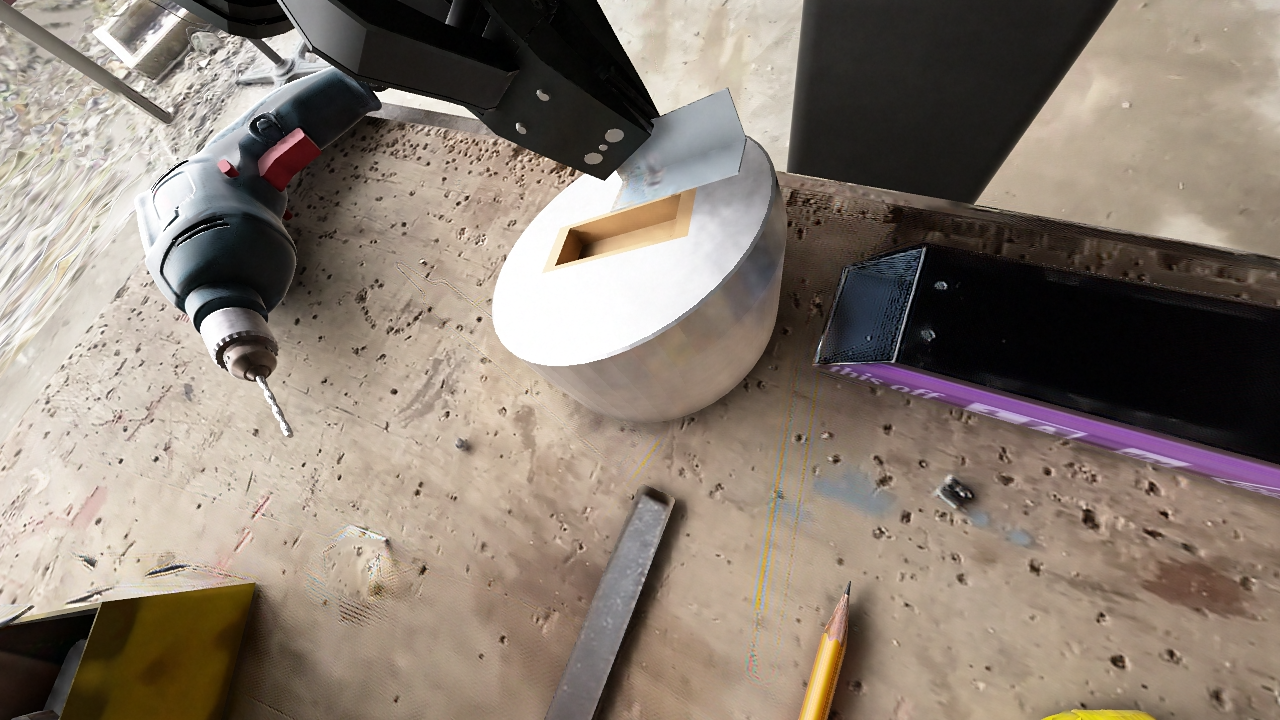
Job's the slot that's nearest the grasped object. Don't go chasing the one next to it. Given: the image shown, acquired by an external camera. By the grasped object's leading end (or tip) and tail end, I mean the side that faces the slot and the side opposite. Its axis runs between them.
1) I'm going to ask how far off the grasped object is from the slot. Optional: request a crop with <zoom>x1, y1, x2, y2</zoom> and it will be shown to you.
<zoom>470, 0, 1080, 610</zoom>
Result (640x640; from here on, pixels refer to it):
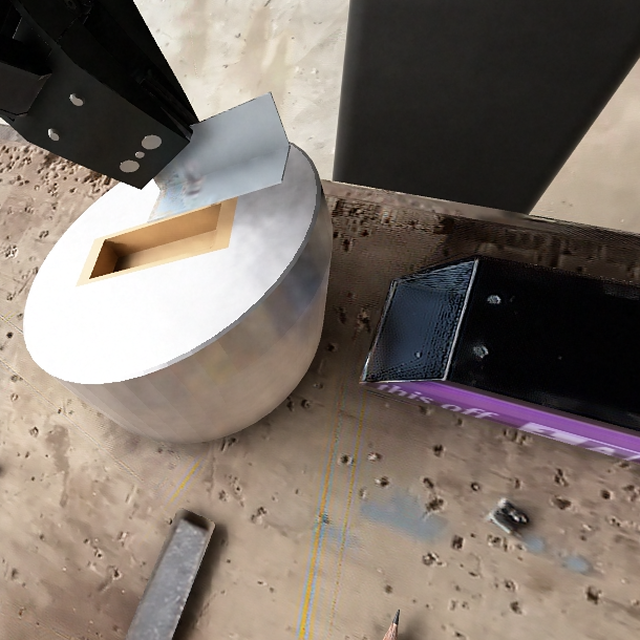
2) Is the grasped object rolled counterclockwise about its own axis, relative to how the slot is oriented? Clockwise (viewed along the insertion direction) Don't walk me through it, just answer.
No
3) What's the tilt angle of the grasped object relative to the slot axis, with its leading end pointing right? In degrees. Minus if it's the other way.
+1
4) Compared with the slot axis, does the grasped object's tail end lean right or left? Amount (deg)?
Left, 1 degree
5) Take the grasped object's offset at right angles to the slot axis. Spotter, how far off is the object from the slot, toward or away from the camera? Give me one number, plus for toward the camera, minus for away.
+14.3 mm
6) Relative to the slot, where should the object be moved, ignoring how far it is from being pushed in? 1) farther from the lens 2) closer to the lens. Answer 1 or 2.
1
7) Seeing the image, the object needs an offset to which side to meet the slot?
The left
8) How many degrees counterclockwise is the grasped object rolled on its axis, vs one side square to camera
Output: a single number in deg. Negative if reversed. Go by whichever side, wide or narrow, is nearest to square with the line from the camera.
-28
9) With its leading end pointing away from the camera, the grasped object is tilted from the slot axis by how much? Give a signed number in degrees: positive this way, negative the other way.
-2
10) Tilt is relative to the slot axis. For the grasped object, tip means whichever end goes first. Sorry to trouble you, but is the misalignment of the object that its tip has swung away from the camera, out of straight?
No
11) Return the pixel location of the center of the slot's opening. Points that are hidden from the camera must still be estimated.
(152, 242)
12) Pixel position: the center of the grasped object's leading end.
(215, 187)
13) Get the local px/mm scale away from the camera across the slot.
1.4
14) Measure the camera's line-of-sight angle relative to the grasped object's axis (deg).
63 degrees
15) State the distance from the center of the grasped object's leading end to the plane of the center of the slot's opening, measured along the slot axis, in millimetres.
12.8 mm
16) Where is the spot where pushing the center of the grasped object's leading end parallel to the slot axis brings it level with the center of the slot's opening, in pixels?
(230, 218)
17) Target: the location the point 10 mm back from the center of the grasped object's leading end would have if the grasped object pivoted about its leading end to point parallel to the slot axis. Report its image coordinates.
(201, 159)
